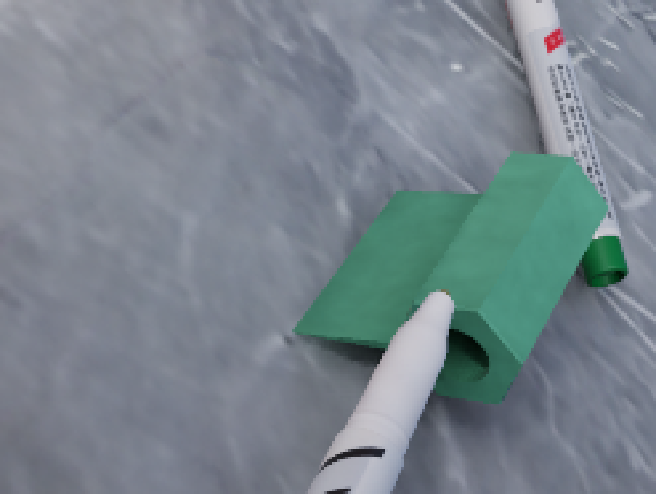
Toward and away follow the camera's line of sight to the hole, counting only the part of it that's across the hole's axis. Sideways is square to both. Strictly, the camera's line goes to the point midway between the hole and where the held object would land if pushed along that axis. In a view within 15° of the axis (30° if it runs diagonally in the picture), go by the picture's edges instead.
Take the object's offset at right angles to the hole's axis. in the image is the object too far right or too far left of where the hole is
too far left
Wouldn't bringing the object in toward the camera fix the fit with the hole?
No
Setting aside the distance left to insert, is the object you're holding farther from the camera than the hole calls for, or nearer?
Nearer
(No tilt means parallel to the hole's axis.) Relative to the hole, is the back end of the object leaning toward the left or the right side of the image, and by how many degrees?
Toward the right side, 5.1 degrees
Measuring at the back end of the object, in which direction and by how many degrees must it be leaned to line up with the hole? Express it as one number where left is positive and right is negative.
+5.1°
